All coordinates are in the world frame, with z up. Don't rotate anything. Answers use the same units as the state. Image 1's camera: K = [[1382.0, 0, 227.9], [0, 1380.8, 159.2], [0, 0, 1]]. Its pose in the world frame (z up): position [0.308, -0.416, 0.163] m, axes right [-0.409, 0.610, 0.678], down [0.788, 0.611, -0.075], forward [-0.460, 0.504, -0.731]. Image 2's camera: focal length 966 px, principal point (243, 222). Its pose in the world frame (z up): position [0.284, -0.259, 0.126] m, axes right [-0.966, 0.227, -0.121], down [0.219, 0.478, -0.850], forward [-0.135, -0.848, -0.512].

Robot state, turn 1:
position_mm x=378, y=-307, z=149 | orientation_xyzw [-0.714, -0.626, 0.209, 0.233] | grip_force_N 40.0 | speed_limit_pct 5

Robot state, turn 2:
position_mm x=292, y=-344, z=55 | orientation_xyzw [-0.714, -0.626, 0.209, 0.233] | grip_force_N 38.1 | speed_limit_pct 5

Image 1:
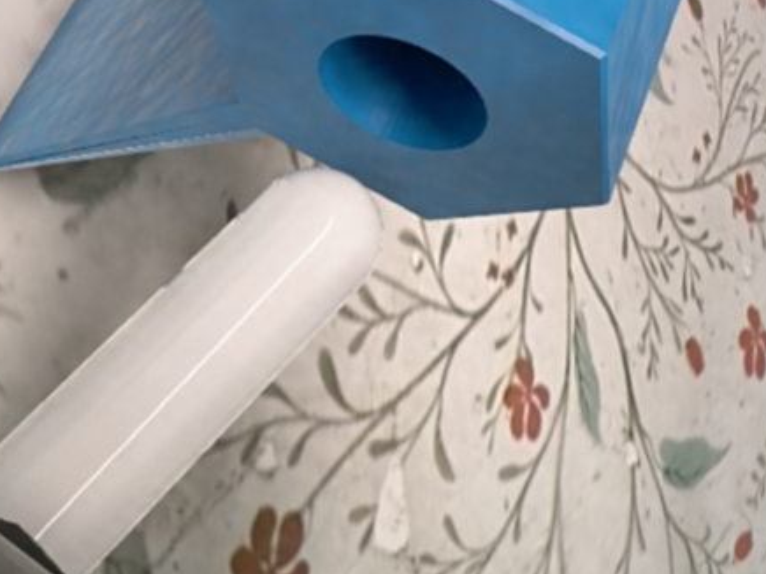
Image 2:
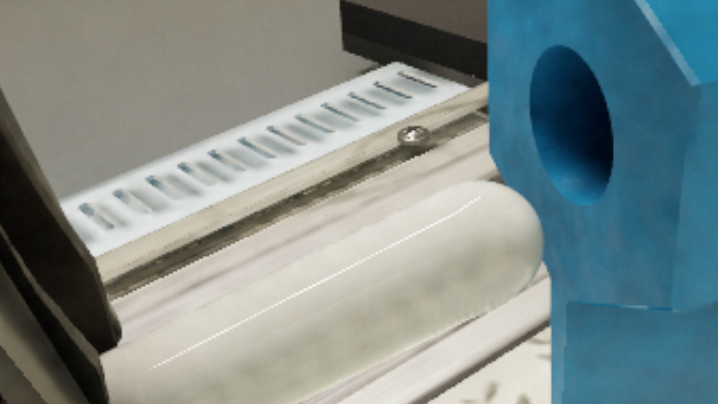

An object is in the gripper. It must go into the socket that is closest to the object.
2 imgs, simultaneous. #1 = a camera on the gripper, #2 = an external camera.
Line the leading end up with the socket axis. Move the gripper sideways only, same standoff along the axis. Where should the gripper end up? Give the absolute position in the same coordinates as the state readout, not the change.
x=292, y=-350, z=61

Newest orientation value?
[-0.714, -0.626, 0.209, 0.233]

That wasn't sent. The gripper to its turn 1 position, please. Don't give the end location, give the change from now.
x=86, y=37, z=94
